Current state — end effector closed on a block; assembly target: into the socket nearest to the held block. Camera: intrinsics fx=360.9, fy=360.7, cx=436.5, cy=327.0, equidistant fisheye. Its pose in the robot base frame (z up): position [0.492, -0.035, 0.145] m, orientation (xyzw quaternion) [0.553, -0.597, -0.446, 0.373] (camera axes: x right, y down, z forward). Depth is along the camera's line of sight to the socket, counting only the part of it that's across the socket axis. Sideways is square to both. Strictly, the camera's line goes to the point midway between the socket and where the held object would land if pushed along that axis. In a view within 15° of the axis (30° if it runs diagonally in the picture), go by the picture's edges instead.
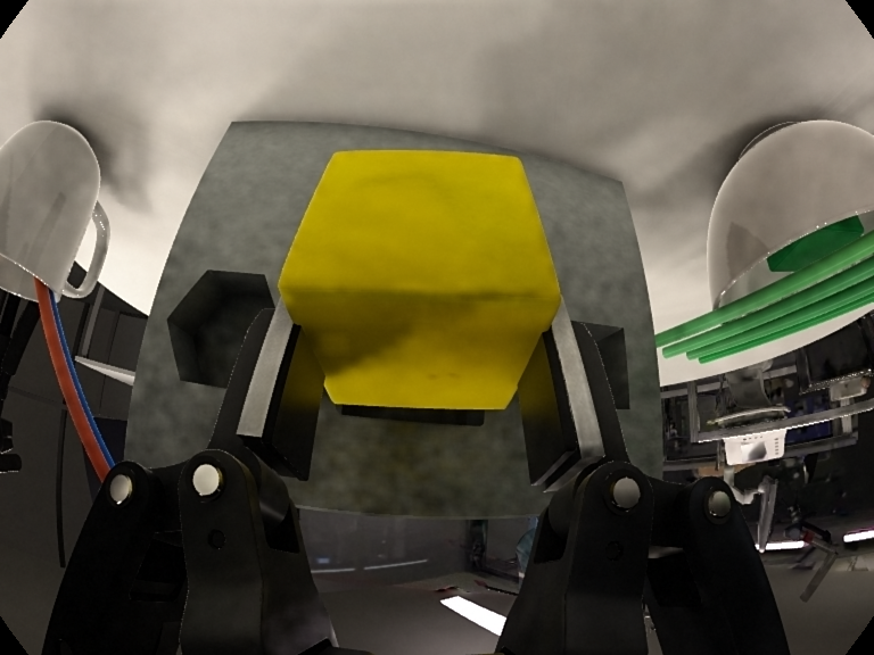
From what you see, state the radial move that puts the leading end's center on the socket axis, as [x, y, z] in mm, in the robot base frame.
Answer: [-0.1, -0.2, 0.2]
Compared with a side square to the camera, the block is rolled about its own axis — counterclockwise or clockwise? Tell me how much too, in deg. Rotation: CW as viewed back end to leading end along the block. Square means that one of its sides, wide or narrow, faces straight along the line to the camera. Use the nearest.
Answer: clockwise, 2.3 deg
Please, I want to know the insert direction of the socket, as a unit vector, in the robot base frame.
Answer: [-0.96, 0.28, 0.00]
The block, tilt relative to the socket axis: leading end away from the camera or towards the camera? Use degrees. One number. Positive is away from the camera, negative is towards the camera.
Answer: -12.5
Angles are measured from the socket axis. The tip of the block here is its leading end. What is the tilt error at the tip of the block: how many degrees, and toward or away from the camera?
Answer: 12.5° toward the camera
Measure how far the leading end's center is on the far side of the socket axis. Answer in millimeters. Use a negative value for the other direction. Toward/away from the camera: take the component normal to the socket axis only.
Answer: 0
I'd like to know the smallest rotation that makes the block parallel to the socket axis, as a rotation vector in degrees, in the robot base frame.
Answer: [-5, -15, -8]
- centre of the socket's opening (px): [415, 348]
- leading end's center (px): [420, 335]
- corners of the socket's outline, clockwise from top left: [353, 274], [486, 291], [483, 426], [334, 414]
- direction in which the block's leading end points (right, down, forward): [-0.04, 0.57, 0.82]
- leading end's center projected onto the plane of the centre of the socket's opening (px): [415, 347]
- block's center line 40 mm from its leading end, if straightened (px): [446, 279]
